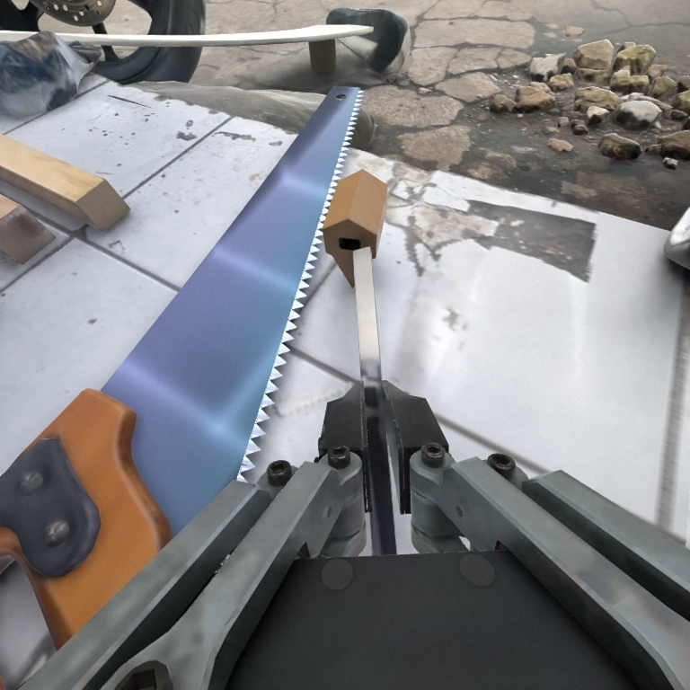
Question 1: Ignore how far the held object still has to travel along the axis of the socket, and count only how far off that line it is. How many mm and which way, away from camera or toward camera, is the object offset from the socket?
2.3 mm toward the camera.

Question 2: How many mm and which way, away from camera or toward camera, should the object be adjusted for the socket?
2.3 mm away from the camera.

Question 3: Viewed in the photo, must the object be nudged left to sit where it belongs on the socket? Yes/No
Yes

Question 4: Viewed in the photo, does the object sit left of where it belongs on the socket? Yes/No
No

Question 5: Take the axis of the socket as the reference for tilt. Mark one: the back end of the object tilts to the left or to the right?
right

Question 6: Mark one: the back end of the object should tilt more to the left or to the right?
left

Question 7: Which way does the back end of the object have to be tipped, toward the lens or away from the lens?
Toward the lens

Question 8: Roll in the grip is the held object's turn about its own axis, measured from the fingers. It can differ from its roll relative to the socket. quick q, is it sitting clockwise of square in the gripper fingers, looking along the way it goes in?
no

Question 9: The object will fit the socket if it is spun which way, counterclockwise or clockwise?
clockwise
